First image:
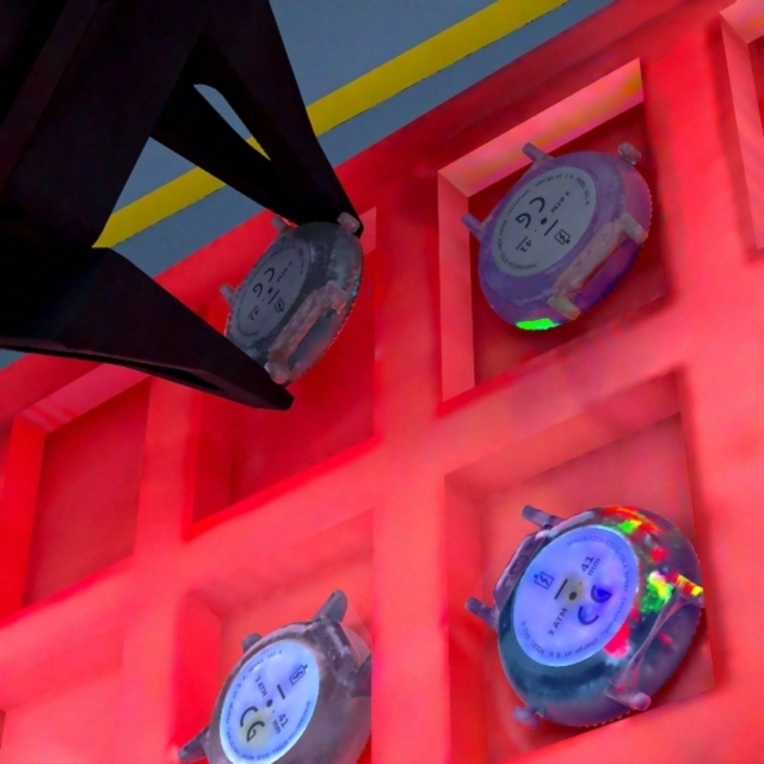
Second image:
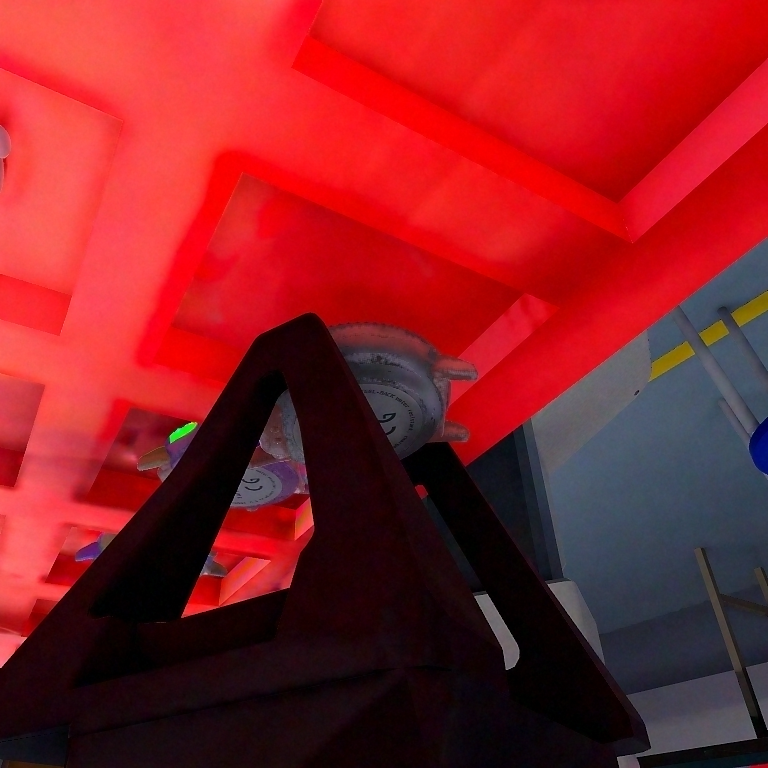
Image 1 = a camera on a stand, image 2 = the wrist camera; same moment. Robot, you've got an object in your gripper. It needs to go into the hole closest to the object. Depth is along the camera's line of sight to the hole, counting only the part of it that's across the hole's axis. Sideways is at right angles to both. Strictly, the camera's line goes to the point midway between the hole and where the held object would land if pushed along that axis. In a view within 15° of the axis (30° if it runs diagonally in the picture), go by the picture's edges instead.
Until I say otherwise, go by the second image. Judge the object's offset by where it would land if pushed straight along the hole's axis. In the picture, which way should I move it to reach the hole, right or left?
left
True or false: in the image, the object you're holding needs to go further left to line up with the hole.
True
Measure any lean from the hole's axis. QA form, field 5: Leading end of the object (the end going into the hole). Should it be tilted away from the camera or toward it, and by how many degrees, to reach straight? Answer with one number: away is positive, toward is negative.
-6°
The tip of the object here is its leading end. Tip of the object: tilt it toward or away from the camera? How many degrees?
Toward, 6°
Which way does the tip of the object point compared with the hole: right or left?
Left
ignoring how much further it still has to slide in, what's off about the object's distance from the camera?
it's too far
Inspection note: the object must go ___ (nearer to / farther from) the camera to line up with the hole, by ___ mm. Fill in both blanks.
Nearer to, 12 mm
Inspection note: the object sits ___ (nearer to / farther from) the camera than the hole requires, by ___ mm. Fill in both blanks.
Farther from, 12 mm
